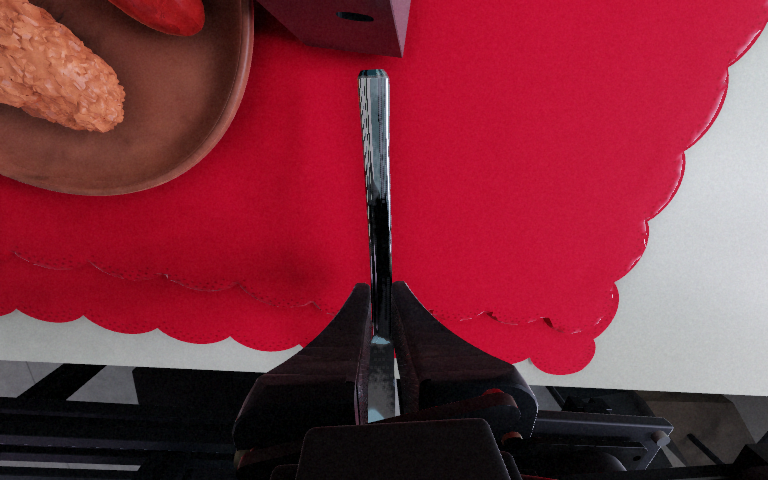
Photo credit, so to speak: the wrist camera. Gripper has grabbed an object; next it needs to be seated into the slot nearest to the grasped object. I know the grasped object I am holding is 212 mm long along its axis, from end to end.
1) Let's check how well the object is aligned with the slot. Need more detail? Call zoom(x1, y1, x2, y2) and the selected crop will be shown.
zoom(290, 0, 490, 200)
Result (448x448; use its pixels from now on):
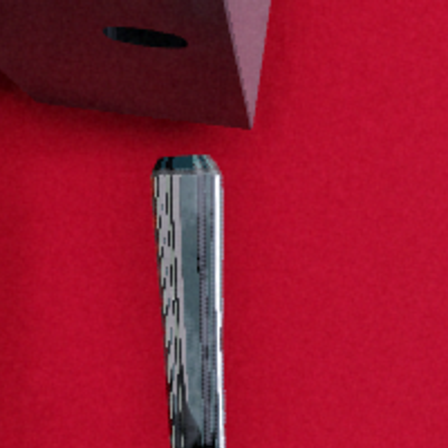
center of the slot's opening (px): [145, 37]
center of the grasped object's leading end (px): [185, 157]
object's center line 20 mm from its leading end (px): [189, 305]
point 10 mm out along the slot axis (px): [137, 124]
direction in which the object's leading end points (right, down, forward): [-0.02, -0.92, -0.39]
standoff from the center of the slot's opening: 12.5 mm
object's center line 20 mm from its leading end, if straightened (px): [168, 304]
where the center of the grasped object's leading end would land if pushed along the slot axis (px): [197, 53]
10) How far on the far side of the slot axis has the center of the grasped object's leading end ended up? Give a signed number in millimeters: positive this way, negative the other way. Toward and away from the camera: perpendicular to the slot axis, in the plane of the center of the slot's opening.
1.4
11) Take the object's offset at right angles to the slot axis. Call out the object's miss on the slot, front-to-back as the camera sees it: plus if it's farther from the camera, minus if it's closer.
+1.4 mm
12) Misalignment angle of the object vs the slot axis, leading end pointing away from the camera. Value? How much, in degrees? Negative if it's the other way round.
-3
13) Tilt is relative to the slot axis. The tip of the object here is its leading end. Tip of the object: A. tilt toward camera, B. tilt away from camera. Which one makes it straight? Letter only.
B
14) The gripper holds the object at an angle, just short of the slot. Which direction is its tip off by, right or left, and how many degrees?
Left, 10 degrees
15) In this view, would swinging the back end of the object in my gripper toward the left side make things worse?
No
